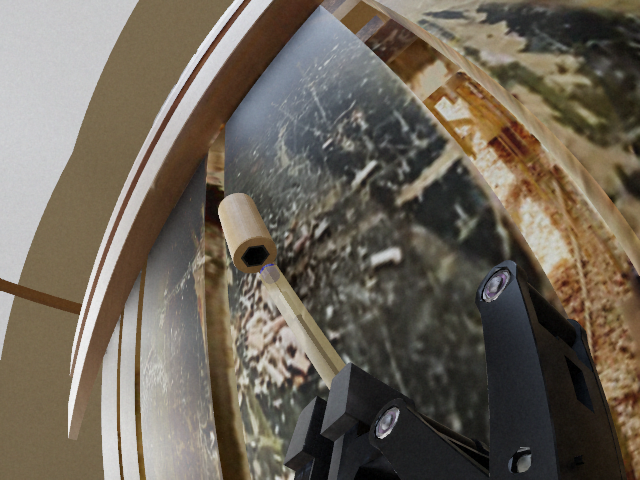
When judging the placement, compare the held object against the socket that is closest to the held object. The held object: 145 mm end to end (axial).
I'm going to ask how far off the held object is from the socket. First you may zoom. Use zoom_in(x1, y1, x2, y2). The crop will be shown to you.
zoom_in(210, 200, 370, 360)
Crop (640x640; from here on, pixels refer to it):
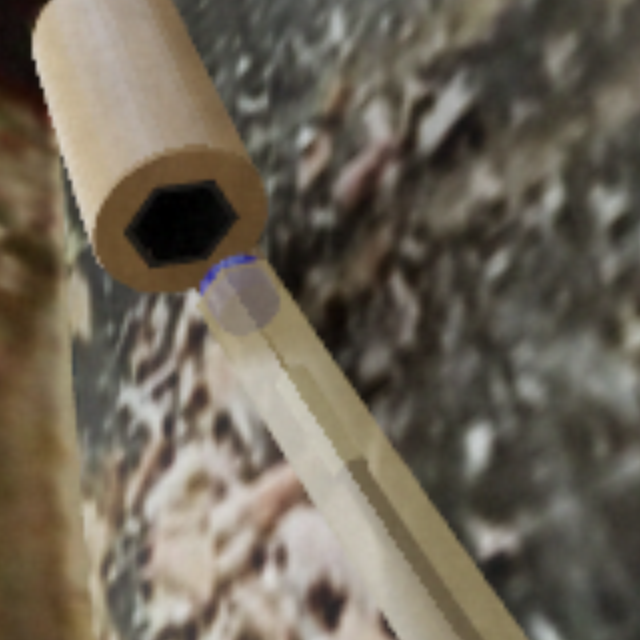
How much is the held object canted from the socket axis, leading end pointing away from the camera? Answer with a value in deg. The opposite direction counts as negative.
-2.5
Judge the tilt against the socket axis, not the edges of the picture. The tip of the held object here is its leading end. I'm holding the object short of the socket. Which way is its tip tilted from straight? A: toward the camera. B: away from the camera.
A
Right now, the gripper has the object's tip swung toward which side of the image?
Left
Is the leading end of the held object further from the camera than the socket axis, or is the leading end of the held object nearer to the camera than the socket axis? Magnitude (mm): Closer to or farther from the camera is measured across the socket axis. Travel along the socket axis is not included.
nearer, 6.1 mm
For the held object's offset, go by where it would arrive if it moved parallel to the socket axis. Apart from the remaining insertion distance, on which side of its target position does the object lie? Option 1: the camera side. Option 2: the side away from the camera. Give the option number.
1
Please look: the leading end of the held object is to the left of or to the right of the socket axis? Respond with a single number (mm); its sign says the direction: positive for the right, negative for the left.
2.1
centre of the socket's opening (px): [181, 224]
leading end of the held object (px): [230, 279]
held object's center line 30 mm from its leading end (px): [405, 553]
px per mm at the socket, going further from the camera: 7.9
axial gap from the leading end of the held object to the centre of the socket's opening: 15.5 mm
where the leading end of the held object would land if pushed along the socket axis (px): [182, 170]
